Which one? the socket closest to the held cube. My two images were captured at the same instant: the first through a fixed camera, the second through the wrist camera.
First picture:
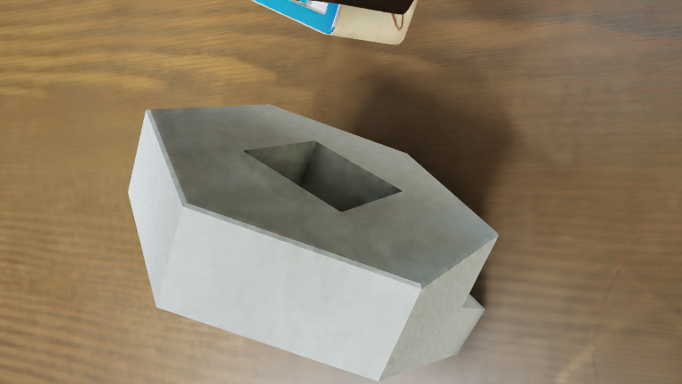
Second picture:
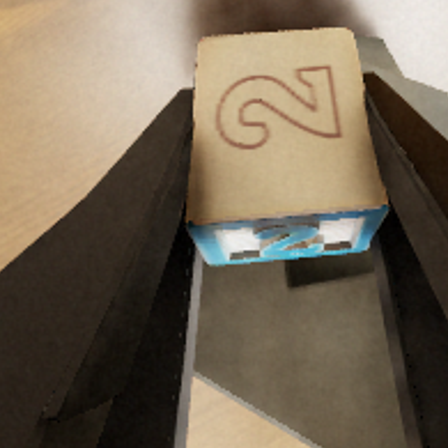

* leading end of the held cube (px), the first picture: (322, 22)
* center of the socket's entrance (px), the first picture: (326, 171)
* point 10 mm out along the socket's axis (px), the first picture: (338, 136)
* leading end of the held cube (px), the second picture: (282, 170)
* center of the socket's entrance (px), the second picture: (336, 202)
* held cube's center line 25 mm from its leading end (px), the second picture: (281, 121)
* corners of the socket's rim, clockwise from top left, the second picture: (270, 148), (376, 132), (413, 264), (287, 289)
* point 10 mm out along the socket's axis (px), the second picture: (340, 190)
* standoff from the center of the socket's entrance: 34 mm
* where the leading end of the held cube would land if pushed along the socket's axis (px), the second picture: (281, 215)
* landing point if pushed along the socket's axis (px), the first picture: (282, 146)

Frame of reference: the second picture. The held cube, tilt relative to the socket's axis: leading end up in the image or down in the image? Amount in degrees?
up, 0.4 deg

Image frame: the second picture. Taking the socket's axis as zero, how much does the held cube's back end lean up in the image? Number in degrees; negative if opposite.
-0.4

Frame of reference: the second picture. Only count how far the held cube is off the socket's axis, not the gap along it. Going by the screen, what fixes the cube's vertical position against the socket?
Bring it higher

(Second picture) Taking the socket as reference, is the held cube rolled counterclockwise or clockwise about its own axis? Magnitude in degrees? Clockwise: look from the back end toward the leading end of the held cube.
clockwise, 4.2 deg

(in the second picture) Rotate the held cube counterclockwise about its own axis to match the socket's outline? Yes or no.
yes
